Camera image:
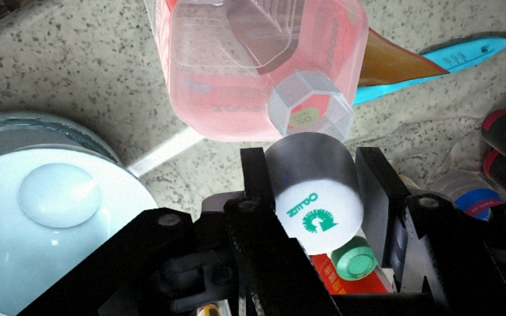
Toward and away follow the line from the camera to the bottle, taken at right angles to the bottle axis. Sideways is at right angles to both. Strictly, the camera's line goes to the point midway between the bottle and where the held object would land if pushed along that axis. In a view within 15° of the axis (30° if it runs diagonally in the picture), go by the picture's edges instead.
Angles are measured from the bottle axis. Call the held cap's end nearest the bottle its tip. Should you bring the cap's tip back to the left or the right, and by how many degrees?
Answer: The left, 10°
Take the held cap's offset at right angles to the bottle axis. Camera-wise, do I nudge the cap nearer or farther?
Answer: nearer
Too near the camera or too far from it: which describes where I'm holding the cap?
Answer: Too far from it.
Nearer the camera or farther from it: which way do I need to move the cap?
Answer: Nearer the camera.
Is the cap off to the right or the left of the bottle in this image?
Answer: The left
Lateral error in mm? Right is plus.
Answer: -13.4 mm
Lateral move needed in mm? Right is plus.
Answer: 13.4 mm
